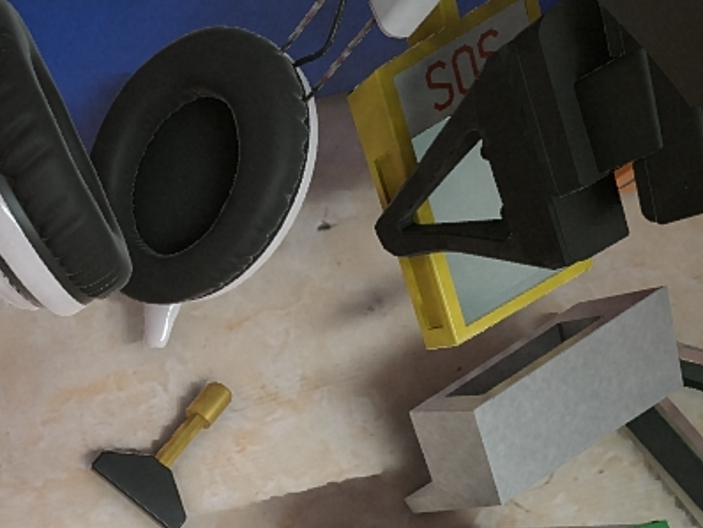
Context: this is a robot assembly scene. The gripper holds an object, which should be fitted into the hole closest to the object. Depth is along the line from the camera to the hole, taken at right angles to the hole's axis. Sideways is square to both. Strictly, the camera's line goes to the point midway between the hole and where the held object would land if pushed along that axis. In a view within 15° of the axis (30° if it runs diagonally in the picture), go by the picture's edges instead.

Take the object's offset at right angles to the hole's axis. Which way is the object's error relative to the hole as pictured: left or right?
Left

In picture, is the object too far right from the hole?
No
